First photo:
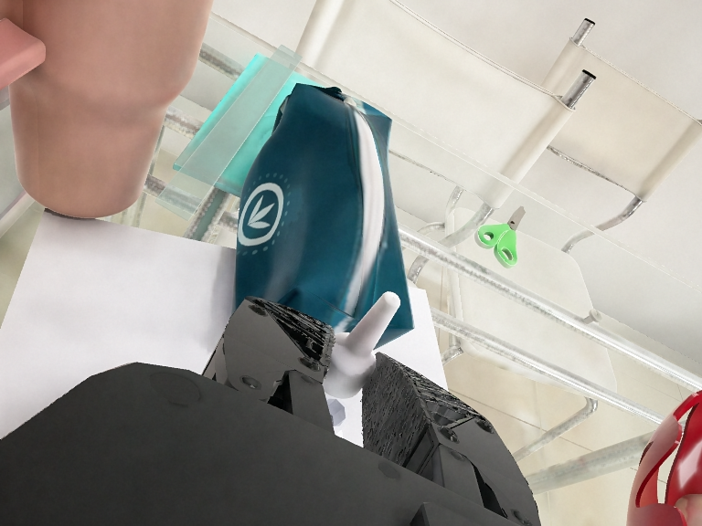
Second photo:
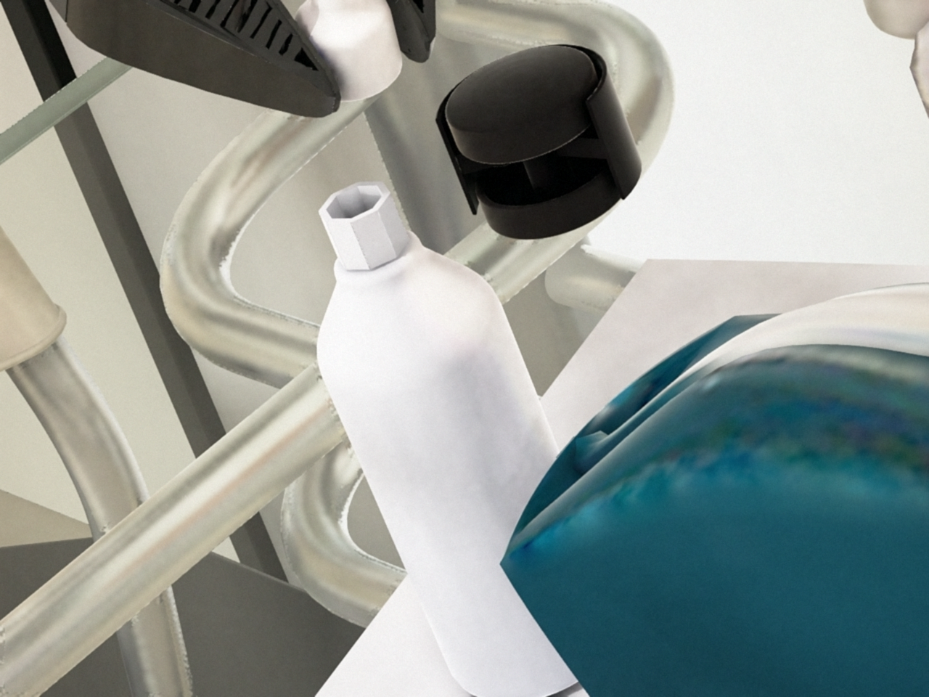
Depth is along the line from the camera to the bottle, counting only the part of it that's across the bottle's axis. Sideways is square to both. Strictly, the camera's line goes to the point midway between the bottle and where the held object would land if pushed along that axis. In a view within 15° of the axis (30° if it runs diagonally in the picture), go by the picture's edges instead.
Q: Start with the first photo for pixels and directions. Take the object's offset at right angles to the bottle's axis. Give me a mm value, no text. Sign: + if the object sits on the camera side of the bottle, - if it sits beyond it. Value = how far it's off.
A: 5
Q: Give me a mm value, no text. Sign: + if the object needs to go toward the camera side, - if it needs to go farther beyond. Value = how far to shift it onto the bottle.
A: -5
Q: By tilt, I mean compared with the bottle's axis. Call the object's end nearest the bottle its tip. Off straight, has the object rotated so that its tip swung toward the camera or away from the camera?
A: Toward the camera
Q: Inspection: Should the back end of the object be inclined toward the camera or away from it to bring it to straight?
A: The back end should be inclined 9° toward the camera.
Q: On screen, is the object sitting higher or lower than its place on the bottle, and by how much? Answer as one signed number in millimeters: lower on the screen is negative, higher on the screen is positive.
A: +9 mm
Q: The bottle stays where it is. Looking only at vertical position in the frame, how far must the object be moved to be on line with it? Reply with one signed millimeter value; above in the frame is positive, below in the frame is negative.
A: -9 mm
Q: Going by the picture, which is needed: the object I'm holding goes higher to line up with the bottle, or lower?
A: lower
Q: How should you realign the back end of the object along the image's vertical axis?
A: Tilt it down
